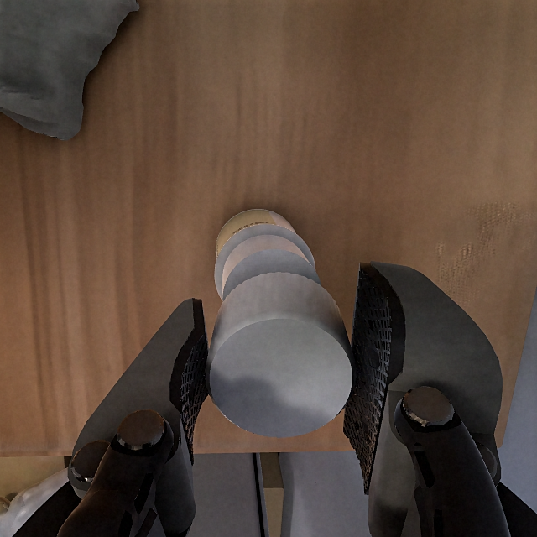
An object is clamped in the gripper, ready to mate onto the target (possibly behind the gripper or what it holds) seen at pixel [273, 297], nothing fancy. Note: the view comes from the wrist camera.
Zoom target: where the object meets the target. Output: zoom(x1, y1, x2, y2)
zoom(190, 230, 400, 440)
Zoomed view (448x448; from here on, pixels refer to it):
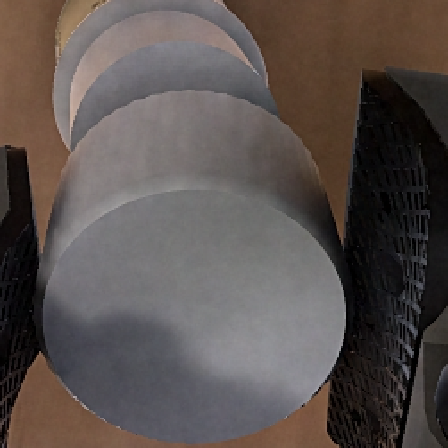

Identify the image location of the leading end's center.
[190, 215]

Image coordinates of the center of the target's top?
[177, 145]

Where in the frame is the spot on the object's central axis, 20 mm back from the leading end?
[193, 302]

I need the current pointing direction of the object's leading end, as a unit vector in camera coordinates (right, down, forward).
[0.00, -0.38, 0.92]

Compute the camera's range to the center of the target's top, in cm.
14.8 cm

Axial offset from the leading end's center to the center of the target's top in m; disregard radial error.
0.017 m

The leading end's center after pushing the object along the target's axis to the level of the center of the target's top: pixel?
[176, 170]

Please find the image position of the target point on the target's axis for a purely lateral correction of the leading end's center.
[191, 187]

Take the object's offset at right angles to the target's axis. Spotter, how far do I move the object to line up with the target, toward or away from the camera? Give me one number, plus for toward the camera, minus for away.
+4 mm

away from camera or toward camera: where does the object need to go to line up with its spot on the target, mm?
toward camera, 4 mm

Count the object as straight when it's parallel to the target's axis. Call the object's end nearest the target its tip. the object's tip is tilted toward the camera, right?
yes

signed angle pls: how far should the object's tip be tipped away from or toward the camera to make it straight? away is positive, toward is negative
+4.8°
